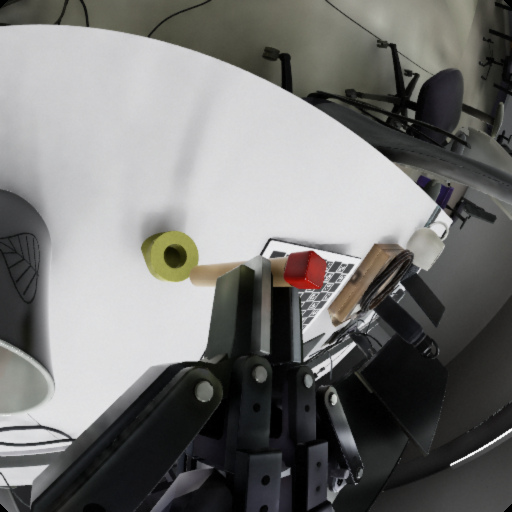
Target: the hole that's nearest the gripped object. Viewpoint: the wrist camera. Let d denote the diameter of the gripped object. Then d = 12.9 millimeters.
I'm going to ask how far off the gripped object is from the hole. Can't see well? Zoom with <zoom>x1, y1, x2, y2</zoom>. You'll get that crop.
<zoom>130, 220, 250, 340</zoom>
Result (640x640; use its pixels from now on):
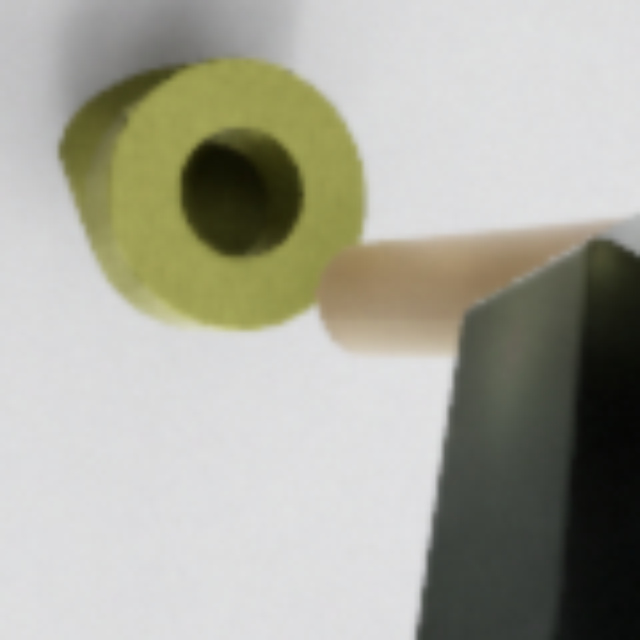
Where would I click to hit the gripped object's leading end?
(368, 299)
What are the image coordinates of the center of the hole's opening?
(242, 192)
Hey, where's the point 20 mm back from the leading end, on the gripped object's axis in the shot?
(459, 295)
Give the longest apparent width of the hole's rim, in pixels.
131 px
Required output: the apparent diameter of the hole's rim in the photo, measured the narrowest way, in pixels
123 px
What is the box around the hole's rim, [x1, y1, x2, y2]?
[179, 127, 303, 257]
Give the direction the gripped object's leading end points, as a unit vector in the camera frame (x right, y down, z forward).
[-0.65, 0.09, 0.76]
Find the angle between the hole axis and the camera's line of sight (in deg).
17°
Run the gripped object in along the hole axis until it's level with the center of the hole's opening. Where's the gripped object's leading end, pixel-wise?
(310, 304)
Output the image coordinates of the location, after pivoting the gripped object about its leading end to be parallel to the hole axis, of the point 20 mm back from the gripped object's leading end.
(443, 293)
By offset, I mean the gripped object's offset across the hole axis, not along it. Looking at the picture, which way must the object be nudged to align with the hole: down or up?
Up
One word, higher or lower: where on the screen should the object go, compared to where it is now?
higher
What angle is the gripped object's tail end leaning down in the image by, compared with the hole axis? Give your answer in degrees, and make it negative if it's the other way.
+2
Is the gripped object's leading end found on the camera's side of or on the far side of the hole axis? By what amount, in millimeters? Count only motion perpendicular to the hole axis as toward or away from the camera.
far side, 5.9 mm
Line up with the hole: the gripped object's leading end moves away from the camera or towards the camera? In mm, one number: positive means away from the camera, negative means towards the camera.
-5.9
